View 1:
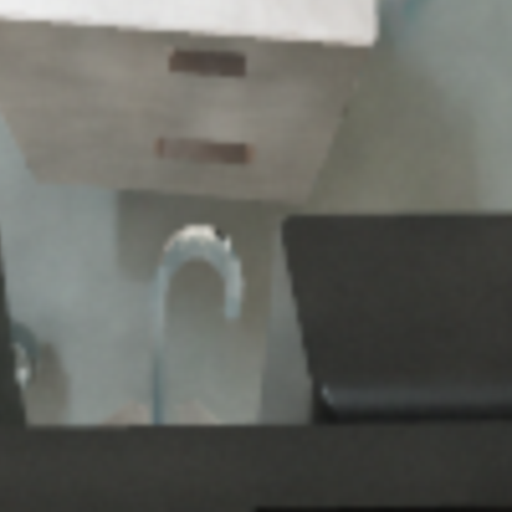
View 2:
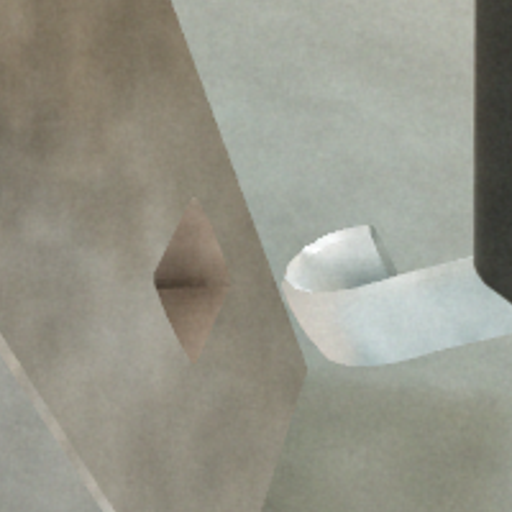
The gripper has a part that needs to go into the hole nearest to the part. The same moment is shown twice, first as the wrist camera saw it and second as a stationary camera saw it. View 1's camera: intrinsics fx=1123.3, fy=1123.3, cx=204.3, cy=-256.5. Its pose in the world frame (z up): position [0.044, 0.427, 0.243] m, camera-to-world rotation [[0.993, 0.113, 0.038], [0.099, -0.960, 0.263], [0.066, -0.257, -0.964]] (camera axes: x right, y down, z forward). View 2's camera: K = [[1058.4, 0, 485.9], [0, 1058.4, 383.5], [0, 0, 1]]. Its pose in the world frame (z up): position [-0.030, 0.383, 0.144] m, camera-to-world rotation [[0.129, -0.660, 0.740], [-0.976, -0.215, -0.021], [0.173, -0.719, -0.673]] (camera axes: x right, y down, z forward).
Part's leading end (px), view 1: x=197, y=234
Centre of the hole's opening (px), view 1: x=204, y=151
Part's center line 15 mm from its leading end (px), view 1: x=198, y=349
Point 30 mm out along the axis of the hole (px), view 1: x=187, y=387
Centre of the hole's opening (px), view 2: x=194, y=279
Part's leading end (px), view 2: x=299, y=309
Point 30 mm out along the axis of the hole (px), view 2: x=468, y=270
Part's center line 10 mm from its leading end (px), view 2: x=385, y=289
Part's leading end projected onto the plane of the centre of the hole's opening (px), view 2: x=208, y=312
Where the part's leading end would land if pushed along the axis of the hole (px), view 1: x=203, y=158
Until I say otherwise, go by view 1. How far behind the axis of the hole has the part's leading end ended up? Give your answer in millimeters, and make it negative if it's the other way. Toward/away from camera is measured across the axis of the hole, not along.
4.6
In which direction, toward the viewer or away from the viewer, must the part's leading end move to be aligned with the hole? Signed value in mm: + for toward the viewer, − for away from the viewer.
4.6
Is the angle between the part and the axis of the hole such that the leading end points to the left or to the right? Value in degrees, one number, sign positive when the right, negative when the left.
-5
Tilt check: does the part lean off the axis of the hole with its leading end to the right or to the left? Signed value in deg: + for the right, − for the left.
-5
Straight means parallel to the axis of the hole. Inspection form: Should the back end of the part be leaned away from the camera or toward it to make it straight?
The back end should be leaned 10° away from the camera.
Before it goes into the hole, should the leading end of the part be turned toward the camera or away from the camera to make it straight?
toward
